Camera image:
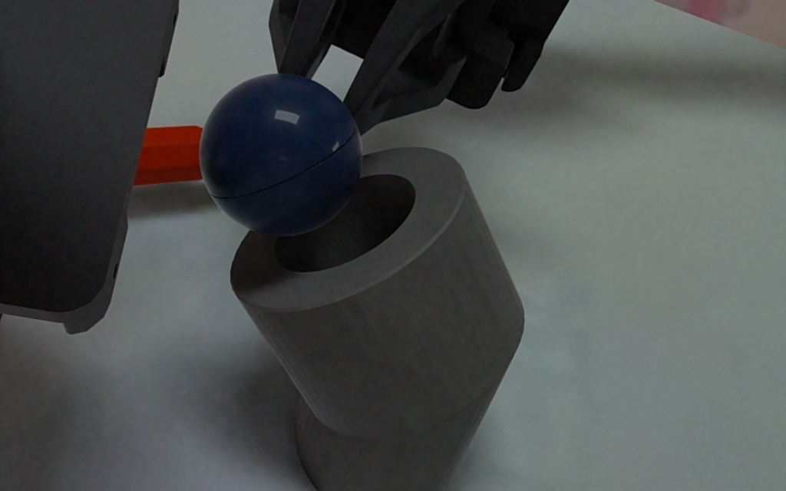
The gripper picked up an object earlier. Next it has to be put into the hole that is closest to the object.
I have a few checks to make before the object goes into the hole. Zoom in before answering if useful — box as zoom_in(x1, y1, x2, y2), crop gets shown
zoom_in(110, 30, 480, 400)
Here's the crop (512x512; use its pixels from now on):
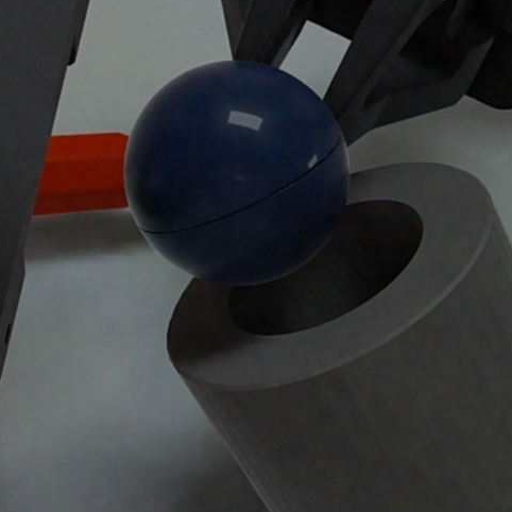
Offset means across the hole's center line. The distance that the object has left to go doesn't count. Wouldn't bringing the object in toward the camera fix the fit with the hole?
No
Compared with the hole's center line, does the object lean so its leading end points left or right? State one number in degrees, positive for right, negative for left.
-3
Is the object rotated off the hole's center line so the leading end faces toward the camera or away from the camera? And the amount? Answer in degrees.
toward, 6°
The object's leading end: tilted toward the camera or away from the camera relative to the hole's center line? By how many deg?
toward, 6°
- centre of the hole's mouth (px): [324, 264]
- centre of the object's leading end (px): [284, 267]
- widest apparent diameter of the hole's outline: 216 px
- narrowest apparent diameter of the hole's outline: 100 px
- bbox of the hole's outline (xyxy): [227, 199, 423, 335]
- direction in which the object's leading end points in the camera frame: [0.37, 0.83, 0.41]
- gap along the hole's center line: 4 mm
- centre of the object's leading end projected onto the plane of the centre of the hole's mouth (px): [294, 287]
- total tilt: 7°
